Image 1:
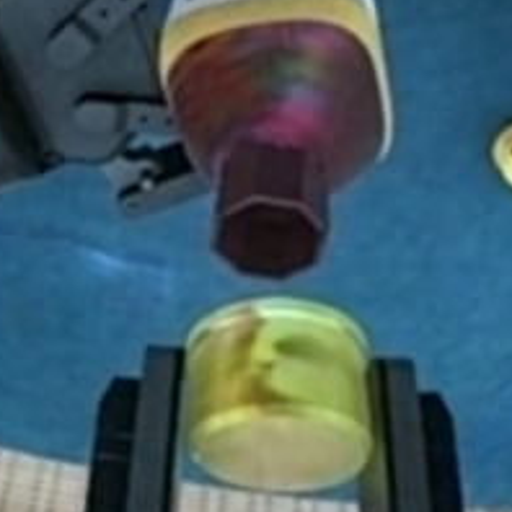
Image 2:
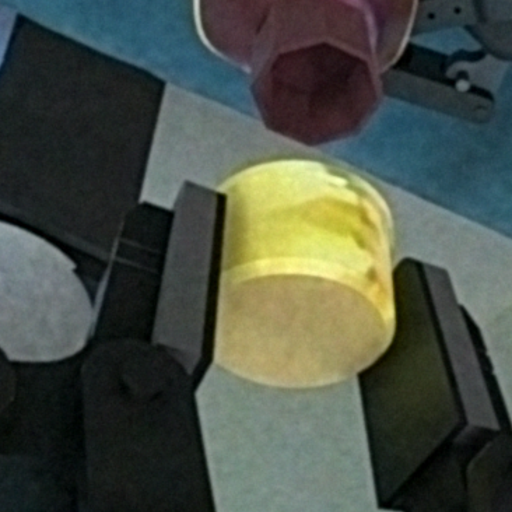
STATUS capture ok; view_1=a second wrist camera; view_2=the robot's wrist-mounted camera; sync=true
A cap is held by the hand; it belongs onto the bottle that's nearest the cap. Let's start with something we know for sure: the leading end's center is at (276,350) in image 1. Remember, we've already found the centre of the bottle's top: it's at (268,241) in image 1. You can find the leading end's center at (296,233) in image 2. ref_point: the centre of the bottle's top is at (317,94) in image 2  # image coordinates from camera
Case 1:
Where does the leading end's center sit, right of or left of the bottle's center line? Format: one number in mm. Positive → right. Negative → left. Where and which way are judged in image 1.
+2.8

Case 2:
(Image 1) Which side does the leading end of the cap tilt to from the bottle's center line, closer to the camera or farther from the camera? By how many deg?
closer, 1 degree

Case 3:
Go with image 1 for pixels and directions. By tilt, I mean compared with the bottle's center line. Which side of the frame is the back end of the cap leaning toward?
Right

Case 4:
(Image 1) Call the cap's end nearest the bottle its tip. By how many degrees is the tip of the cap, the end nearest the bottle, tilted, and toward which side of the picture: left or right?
2° to the left

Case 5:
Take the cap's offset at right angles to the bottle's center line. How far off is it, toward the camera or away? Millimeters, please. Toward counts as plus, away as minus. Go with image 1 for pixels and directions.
+6.4 mm

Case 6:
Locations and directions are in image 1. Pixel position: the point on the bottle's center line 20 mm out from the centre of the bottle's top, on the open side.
(264,310)

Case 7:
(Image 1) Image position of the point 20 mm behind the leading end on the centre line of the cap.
(278,444)

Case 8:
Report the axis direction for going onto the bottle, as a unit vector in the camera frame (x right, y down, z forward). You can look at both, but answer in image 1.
[0.02, -0.62, 0.78]

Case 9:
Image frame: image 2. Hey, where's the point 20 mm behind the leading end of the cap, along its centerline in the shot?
(294,323)

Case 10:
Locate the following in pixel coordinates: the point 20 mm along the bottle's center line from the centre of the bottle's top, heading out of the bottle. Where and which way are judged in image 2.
(321,156)

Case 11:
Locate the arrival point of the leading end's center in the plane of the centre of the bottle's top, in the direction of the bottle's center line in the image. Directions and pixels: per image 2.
(294,114)

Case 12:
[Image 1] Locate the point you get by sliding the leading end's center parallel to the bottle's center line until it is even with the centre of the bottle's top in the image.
(281,221)
